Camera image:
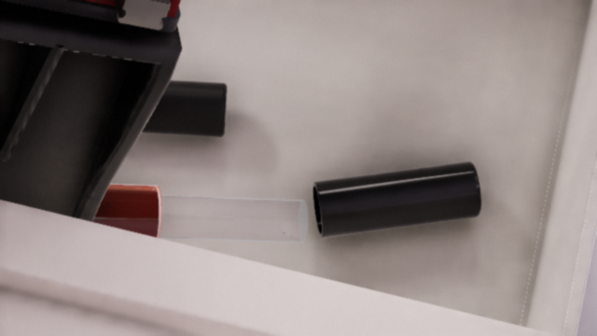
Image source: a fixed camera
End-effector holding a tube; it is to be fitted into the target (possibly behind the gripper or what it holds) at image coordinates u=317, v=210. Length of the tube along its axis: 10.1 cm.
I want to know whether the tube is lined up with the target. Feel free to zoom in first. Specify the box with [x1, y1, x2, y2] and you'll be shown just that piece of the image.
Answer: [140, 80, 350, 290]
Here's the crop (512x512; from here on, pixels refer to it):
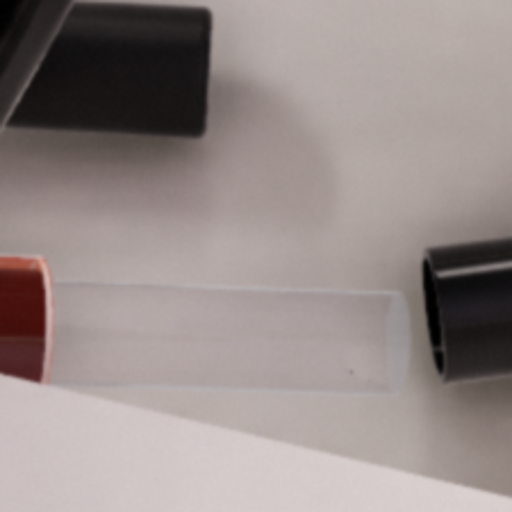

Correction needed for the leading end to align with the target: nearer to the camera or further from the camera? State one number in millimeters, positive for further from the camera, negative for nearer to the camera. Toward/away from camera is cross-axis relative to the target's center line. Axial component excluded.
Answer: -3.1

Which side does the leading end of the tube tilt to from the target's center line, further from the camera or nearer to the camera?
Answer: Further

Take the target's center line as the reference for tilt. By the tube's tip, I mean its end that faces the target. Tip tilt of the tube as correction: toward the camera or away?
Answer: As correction, the tip should be tilted 9° toward the camera.

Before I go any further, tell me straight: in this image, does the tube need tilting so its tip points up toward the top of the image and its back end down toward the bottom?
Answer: Yes

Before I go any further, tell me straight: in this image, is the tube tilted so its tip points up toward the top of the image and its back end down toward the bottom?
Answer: No

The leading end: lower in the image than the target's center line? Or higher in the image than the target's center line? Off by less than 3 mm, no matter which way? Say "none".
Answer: none

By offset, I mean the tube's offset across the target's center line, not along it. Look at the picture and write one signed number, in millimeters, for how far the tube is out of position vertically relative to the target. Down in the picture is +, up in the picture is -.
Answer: +2.2 mm
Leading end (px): [397, 344]
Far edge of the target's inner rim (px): [427, 317]
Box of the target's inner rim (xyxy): [423, 257, 443, 375]
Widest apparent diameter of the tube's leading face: 103 px
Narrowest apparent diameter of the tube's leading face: 26 px
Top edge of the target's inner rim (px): [425, 257]
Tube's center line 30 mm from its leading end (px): [99, 334]
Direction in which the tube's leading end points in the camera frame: [0.97, 0.04, 0.25]
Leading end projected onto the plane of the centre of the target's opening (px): [433, 339]
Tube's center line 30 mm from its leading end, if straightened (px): [96, 384]
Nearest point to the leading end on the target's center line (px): [397, 321]
